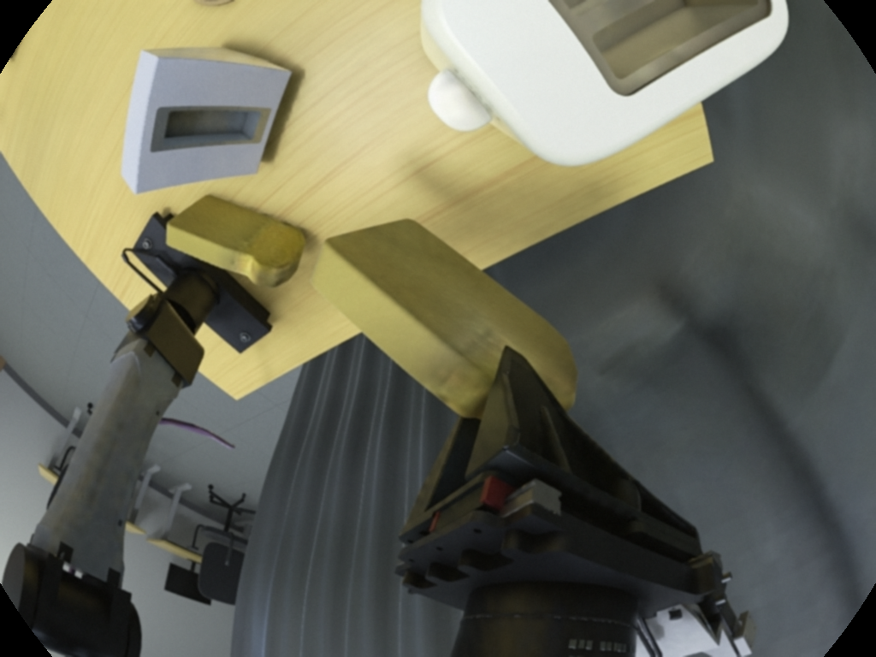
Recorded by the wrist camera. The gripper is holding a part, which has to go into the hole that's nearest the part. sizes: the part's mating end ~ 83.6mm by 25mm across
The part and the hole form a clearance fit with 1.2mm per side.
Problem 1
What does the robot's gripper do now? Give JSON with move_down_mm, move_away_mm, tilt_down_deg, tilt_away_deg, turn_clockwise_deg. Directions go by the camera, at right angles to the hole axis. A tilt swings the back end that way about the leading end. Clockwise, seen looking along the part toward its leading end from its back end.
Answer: {"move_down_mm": -4.4, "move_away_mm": -8.6, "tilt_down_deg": -1, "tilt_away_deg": 1, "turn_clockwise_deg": 1}
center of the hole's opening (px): [214, 126]
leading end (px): [363, 243]
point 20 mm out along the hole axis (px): [226, 134]
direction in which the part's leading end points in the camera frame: [-0.77, -0.63, 0.12]
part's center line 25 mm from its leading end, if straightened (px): [397, 268]
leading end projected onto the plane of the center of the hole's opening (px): [217, 135]
